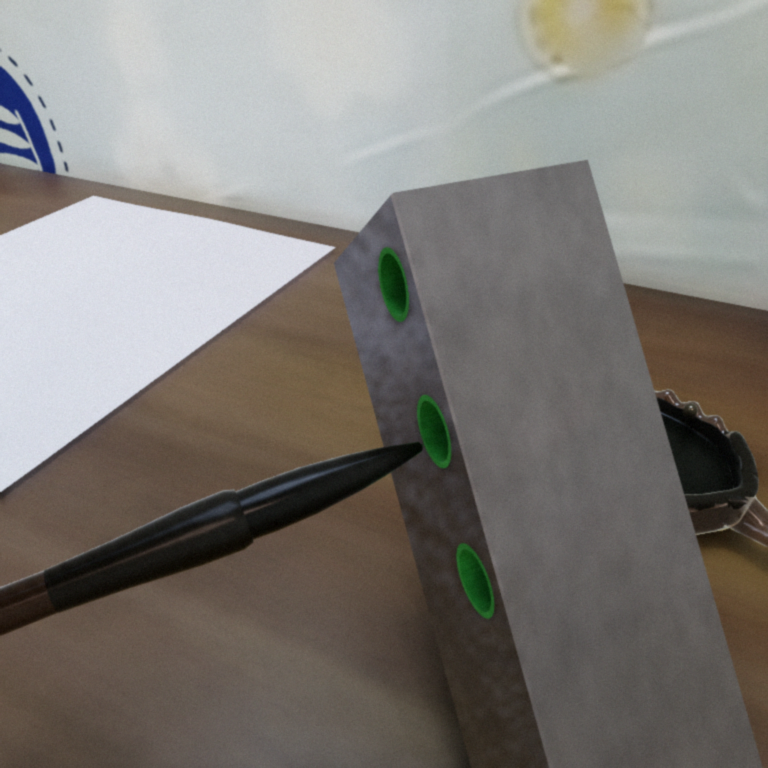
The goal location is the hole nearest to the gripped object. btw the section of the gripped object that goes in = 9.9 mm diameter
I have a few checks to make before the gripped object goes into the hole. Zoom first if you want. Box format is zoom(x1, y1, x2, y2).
zoom(250, 340, 470, 560)
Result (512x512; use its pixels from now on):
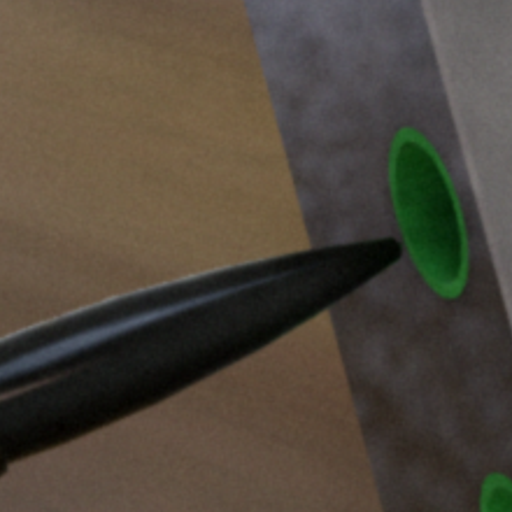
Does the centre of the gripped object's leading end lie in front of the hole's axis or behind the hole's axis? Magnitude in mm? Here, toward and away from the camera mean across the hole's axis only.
Behind, 4 mm
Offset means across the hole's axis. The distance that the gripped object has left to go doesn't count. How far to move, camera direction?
4 mm toward the camera.
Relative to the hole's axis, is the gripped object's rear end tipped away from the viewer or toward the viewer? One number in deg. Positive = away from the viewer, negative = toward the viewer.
3
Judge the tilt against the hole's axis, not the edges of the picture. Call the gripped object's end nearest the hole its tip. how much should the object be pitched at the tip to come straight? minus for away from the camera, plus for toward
-3°
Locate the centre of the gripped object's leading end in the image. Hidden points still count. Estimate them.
(402, 245)
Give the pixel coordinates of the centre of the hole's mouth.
(427, 213)
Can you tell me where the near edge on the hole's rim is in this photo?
(453, 204)
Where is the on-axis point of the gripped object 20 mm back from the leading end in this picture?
(190, 328)
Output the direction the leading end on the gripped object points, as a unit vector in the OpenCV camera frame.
[0.90, -0.33, 0.28]
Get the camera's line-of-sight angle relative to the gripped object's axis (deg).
73°
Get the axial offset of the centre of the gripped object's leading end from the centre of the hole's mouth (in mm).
1 mm
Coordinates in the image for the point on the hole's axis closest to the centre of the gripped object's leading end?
(411, 217)
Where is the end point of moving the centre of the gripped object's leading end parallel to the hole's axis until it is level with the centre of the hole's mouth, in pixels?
(416, 241)
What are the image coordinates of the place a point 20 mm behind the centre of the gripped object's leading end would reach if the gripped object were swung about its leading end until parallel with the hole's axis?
(186, 309)
